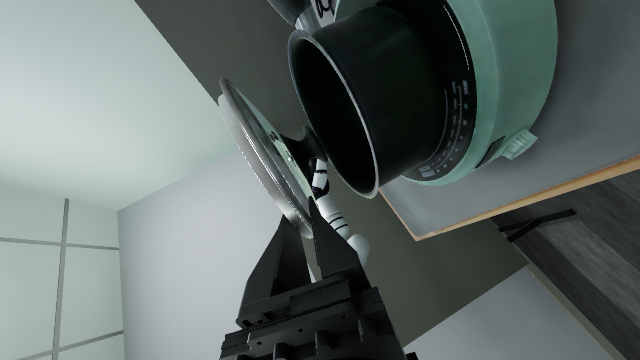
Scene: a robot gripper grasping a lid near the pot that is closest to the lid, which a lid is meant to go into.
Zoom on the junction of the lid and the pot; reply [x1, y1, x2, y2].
[130, 0, 460, 330]
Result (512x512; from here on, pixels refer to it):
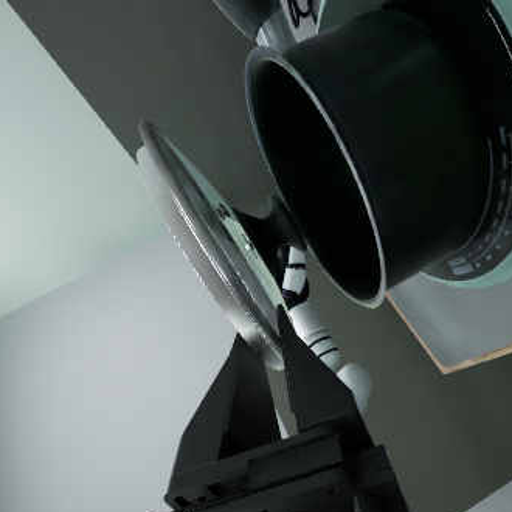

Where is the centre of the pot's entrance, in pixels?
[309, 197]

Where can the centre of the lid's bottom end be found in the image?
[293, 221]

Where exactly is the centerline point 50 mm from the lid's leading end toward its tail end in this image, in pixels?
[235, 256]

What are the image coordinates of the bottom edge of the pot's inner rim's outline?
[359, 299]

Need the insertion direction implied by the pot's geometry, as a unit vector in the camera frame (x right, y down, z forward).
[0.87, -0.48, 0.09]

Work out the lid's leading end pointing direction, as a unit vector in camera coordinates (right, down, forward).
[0.85, -0.52, 0.06]

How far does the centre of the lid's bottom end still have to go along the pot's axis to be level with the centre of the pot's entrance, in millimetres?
19.3 mm

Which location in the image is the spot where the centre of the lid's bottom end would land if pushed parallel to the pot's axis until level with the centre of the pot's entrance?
[315, 209]

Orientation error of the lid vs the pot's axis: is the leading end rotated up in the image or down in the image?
up

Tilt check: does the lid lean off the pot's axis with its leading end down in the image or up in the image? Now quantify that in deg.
up, 3°

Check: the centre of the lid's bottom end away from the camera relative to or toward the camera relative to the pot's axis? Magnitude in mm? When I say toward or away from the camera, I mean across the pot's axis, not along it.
Hard to tell from this view: somewhere between 7.0 mm toward and 12.0 mm away. A closer look or another angle would help.

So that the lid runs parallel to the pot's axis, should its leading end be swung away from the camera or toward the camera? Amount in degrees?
away, 2°
